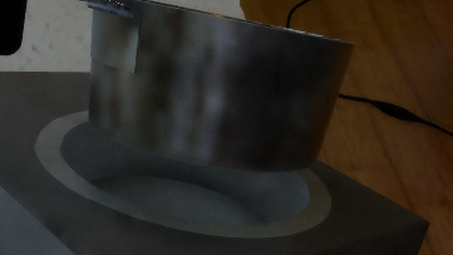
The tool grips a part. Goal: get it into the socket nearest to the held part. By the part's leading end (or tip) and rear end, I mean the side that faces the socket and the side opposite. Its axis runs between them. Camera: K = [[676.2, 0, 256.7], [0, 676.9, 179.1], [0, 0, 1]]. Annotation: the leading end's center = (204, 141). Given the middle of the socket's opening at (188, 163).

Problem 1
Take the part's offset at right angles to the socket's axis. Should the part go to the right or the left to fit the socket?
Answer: It should go to the left.
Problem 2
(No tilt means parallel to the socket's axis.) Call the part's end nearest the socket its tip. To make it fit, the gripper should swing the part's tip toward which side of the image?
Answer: Left
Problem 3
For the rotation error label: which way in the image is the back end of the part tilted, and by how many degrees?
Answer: Left, 3°
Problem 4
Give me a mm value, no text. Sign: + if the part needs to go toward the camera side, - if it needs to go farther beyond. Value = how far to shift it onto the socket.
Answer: 2.8
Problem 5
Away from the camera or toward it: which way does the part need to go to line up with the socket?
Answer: toward
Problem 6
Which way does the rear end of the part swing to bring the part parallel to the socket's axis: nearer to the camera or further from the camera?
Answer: Nearer
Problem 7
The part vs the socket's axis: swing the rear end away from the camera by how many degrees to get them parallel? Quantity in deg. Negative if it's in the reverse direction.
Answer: -8
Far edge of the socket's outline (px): (198, 125)
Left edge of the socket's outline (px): (63, 133)
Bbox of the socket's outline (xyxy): [61, 116, 309, 224]
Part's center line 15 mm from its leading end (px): (216, 74)
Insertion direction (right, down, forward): [-0.25, 0.90, 0.36]
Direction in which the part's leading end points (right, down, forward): [-0.20, 0.95, 0.23]
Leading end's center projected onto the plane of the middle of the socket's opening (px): (199, 161)
